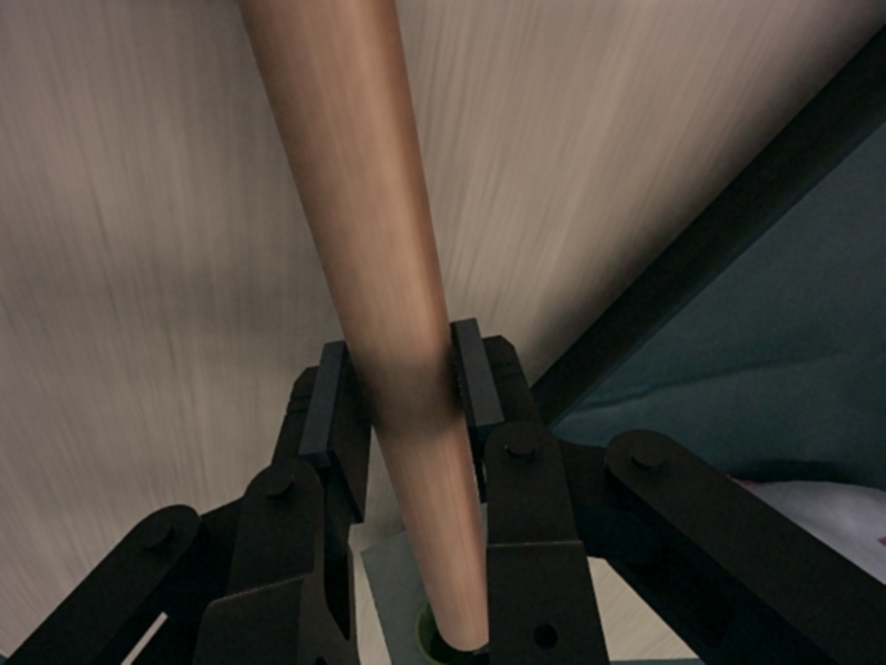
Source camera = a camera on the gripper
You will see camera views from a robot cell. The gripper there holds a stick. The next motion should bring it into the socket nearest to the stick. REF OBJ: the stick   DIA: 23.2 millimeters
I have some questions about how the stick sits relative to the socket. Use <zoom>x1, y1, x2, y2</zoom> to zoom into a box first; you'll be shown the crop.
<zoom>340, 455, 550, 665</zoom>
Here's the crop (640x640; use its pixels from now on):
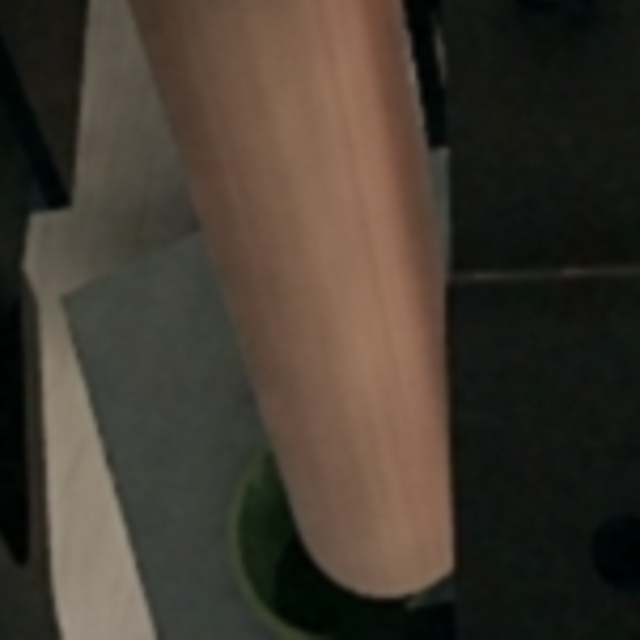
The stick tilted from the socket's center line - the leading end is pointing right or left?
Left
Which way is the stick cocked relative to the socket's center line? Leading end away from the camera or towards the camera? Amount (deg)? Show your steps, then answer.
Leading end at x=388, y=498
50 mm back along its center line: x=333, y=272
If it were straight, that would be at x=324, y=304
The difference has a component of 26.5 px away from the camera
At about 9.08 px/mm, that's 26.5 / 9.08 = 2.9 mm
Its tail end leans asin(2.9 / 50) = 3° that way, so its leading end points towards the camera
So: Towards, 3°
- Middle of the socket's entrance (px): x=336, y=521
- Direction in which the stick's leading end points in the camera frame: [0.14, 0.81, 0.57]
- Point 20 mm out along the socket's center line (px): x=310, y=455
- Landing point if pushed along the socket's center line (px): x=392, y=509
